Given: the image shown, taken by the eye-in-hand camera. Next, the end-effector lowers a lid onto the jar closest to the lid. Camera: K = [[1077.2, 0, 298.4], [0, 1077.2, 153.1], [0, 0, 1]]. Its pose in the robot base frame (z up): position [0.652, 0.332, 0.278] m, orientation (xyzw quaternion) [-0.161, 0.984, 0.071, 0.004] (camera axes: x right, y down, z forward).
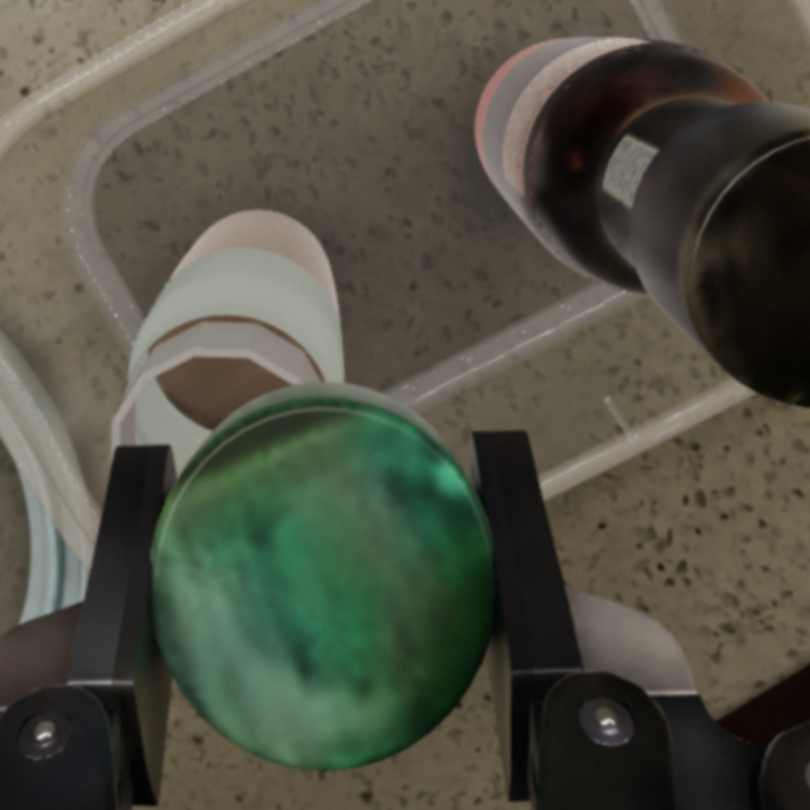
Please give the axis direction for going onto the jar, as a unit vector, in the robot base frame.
[0.00, 0.00, -1.00]
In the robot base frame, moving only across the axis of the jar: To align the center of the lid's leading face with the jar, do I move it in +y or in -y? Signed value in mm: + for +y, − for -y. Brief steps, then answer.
Move right ≈ -16.8 mm, along [-0.98, -0.19, 0.00]
Move away from the camera ≈ 4.3 mm, along [-0.19, 0.98, 0.00]
y: -16.8 × -0.19 + 4.3 × 0.98 = 7.4 mm
=> 7.4
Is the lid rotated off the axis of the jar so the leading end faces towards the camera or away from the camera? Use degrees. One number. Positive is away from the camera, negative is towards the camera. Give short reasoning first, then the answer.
If it were straight, the lid would be seen about 28° from end-on
It's seen about 13° from end-on
Its back end leans 28 - 13 = 15° towards the camera, so its leading end points away from the camera
=> 15
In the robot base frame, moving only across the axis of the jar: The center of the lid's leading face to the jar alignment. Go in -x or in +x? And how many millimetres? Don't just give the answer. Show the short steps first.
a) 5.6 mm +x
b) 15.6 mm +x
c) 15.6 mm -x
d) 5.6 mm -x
Move right ≈ -16.8 mm, along [-0.98, -0.19, 0.00]
Move away from the camera ≈ 4.3 mm, along [-0.19, 0.98, 0.00]
x: -16.8 × -0.98 + 4.3 × -0.19 = 15.6 mm
=> b
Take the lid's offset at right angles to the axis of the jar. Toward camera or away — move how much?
4.3 mm away from the camera.
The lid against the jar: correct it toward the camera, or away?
away
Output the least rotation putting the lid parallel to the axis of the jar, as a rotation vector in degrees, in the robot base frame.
[-14, -5, 0]
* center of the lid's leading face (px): (324, 545)
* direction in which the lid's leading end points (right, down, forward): [0.04, 0.12, 0.99]
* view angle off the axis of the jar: 24°
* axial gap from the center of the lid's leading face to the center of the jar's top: 33.1 mm
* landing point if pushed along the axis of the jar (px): (326, 442)
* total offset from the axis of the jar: 17.3 mm
